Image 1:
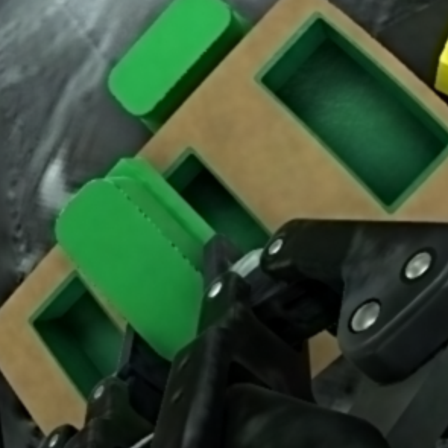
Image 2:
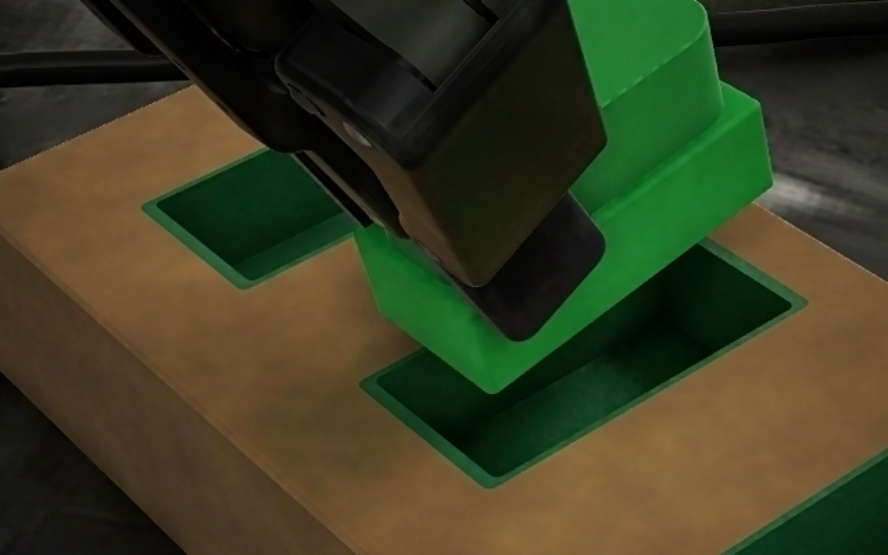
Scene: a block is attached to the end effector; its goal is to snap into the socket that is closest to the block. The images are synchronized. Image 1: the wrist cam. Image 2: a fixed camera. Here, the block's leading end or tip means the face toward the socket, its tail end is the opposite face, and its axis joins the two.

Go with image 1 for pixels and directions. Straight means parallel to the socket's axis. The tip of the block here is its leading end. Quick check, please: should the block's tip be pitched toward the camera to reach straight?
Yes
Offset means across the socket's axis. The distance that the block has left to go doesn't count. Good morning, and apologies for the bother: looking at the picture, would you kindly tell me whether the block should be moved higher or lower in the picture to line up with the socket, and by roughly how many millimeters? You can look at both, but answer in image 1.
Higher, by 1.1 mm
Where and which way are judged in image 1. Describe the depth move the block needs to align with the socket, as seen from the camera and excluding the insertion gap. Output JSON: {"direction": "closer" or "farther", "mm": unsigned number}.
{"direction": "closer", "mm": 12.8}
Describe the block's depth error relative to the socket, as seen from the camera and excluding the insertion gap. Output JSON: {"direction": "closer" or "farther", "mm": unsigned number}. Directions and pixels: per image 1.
{"direction": "farther", "mm": 12.8}
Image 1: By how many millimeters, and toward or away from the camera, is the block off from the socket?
12.8 mm away from the camera.
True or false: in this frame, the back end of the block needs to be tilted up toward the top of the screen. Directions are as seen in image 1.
True
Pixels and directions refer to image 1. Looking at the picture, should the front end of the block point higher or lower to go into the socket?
lower
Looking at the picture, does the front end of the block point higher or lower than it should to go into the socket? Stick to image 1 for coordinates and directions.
higher
